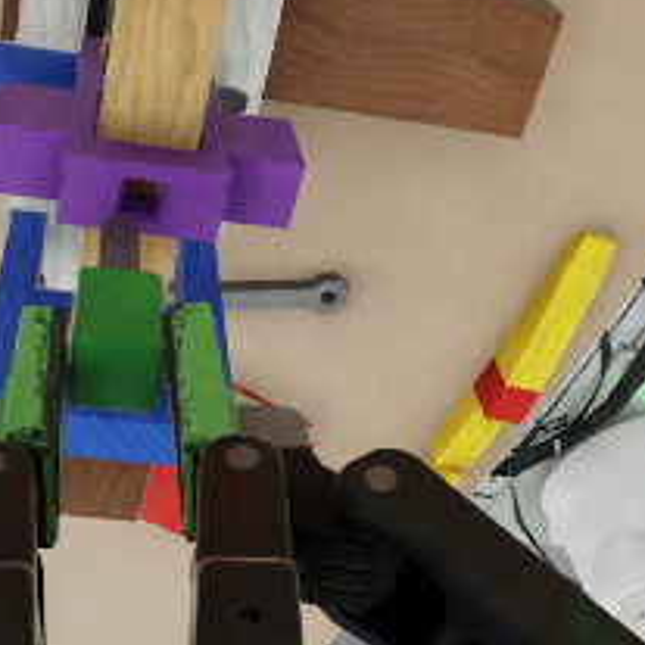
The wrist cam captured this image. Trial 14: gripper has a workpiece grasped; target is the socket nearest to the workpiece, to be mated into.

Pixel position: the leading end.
(118, 227)
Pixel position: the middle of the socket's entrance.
(142, 200)
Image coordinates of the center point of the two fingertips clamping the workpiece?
(114, 348)
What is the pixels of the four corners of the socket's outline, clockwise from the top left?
(123, 179), (167, 184), (160, 220), (117, 215)
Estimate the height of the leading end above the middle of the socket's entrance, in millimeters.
1
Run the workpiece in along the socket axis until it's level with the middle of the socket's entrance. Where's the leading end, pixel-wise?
(118, 225)
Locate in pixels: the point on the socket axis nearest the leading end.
(142, 202)
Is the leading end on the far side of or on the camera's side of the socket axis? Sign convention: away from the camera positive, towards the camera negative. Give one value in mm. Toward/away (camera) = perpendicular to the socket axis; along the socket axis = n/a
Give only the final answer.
7
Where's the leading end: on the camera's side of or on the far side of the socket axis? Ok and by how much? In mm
7 mm to the far side
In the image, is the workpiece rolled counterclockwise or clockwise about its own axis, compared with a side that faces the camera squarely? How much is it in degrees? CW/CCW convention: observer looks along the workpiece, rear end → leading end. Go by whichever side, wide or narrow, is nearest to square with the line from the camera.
5° clockwise
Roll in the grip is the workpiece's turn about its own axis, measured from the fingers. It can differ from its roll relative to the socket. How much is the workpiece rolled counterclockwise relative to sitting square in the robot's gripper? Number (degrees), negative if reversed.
-6
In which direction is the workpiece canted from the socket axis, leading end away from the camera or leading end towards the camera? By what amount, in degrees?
5° away
